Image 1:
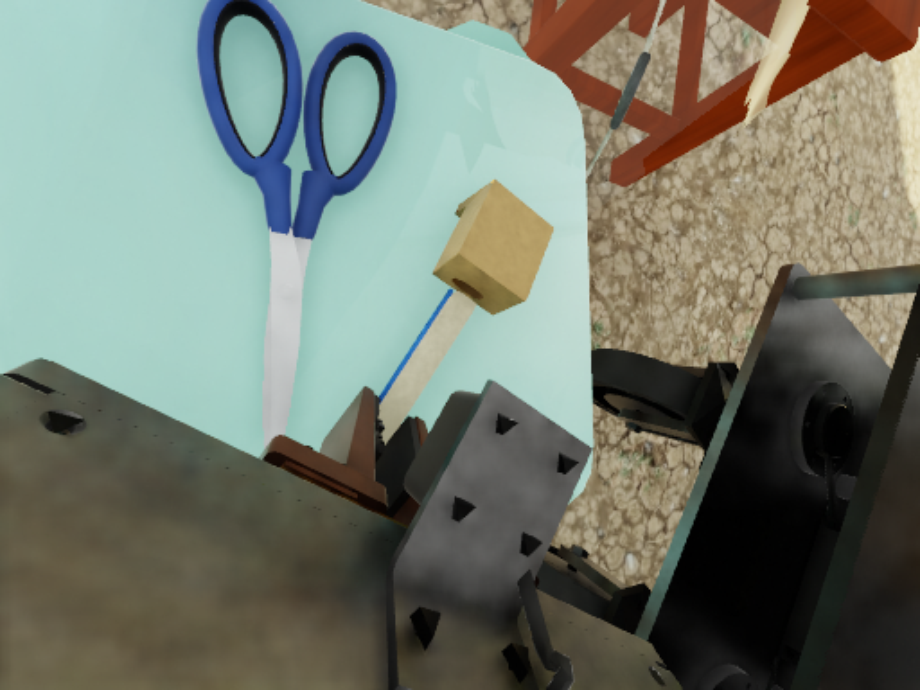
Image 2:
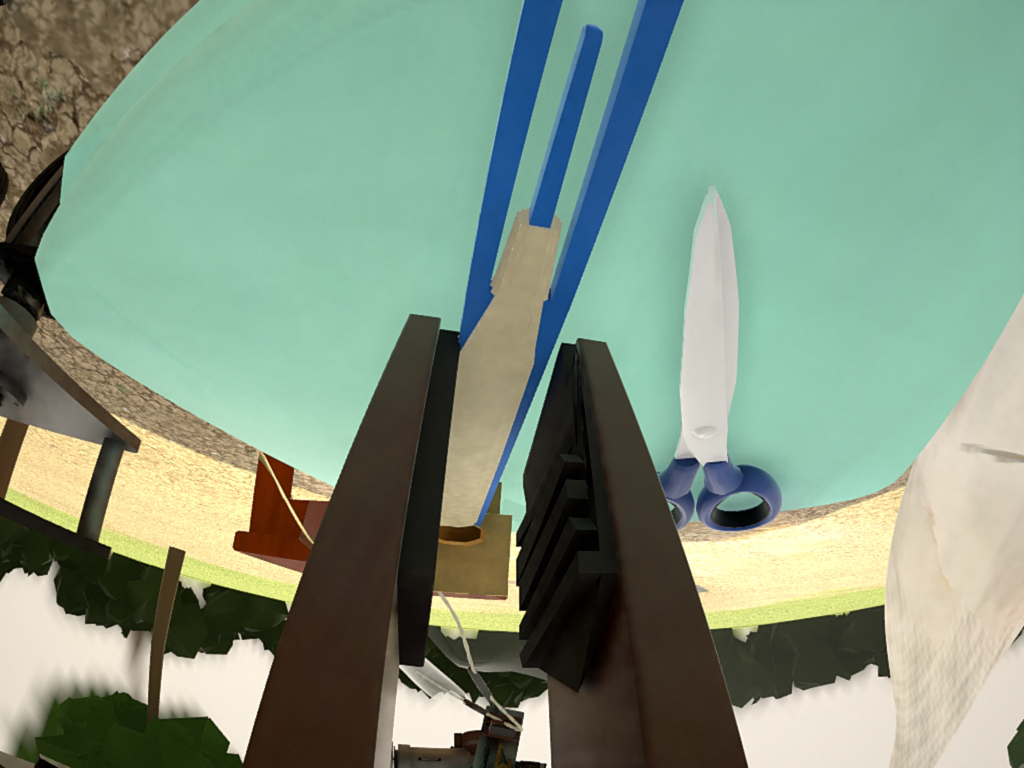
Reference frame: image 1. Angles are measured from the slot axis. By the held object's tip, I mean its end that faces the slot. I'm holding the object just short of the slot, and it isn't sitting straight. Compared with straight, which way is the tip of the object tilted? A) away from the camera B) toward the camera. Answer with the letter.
B
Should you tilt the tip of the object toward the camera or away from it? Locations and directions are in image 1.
away
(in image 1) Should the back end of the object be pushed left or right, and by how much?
Right, 8°
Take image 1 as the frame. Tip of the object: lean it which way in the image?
Left
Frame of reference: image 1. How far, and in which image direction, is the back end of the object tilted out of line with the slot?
8° to the left
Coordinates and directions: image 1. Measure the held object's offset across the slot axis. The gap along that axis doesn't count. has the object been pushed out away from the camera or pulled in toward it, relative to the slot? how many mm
pushed out away from the camera, 3 mm
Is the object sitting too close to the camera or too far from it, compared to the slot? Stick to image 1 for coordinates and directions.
Too far
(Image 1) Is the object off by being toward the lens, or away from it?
Away from the lens, 3 mm.
